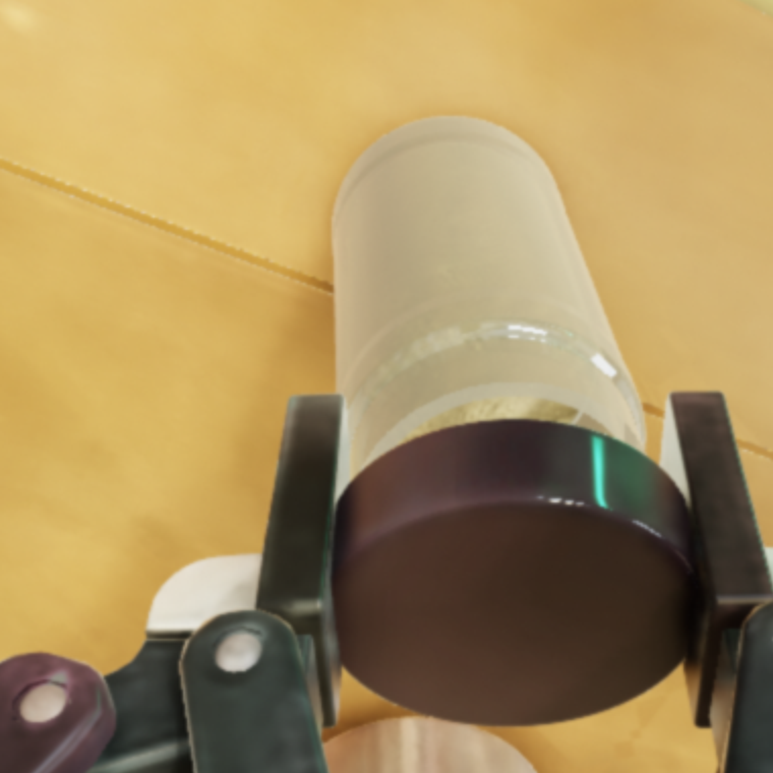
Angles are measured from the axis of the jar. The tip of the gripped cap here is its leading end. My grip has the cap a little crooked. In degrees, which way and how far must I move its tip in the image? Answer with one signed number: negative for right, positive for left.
7°
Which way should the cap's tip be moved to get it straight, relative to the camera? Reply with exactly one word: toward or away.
away
